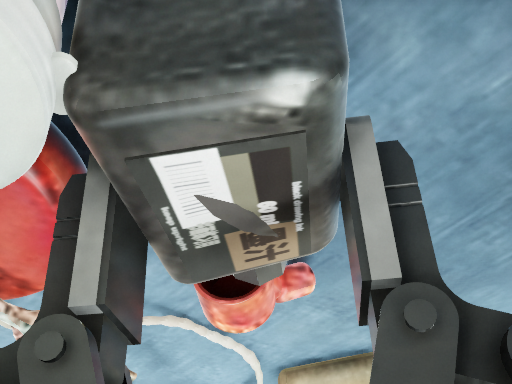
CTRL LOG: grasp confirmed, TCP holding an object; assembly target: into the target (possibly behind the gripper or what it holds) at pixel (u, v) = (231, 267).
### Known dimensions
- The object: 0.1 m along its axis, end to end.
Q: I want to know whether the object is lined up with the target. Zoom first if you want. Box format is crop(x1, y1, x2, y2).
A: crop(120, 50, 430, 360)
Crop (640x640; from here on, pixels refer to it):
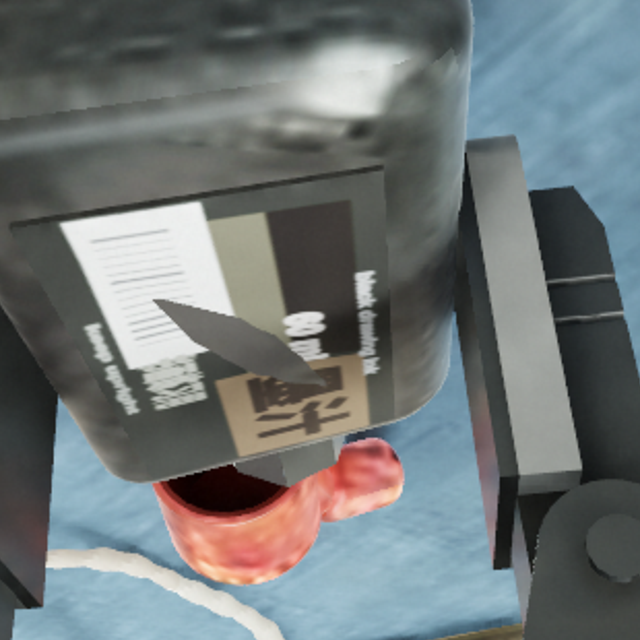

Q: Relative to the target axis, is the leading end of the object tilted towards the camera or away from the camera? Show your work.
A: If it were straight, the object would be seen about 32° from end-on
It's seen about 22° from end-on
Its tail end leans 32 - 22 = 10° towards the camera, so its leading end points away from the camera
Answer: Away

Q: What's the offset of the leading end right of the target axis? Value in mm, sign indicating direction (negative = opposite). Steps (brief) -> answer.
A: Leading end at x=284, y=422, target at x=229, y=448
Gap along the axis ≈ 5.0 mm
Pushed straight in, it lands at x=287, y=439
Its miss has a component of 58.7 px right
Scale that way ≈ 6.66 px/mm
Offset = 58.7 / 6.66 = 8.8 mm
Answer: +8.8
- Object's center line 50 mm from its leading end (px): x=242, y=257
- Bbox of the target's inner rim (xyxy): [159, 389, 300, 513]
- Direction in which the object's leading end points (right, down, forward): [0.10, 0.46, 0.88]
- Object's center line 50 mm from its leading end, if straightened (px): x=241, y=194
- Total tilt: 10°
